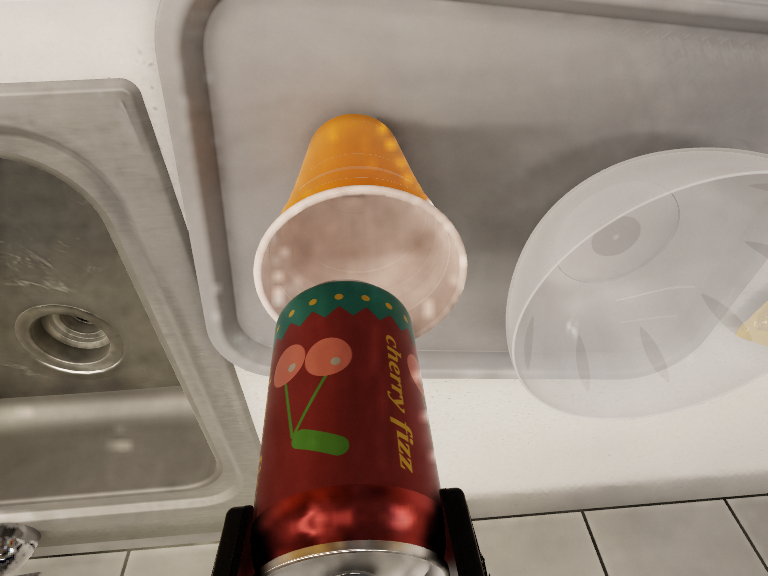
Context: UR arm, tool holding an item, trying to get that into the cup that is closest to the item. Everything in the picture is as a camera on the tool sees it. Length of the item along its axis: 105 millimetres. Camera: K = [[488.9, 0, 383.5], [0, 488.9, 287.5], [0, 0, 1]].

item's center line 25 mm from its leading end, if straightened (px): (345, 363)
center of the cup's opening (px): (362, 281)
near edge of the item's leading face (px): (341, 277)
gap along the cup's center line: 10 mm
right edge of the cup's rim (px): (460, 277)
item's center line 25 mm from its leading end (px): (345, 363)
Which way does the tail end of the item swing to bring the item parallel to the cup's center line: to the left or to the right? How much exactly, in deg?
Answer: left, 0.1°
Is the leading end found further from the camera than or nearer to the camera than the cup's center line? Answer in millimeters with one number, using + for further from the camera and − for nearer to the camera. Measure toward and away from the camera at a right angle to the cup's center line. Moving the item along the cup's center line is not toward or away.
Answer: 12
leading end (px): (344, 319)
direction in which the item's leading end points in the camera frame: [-0.08, -0.66, 0.75]
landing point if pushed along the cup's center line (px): (344, 303)
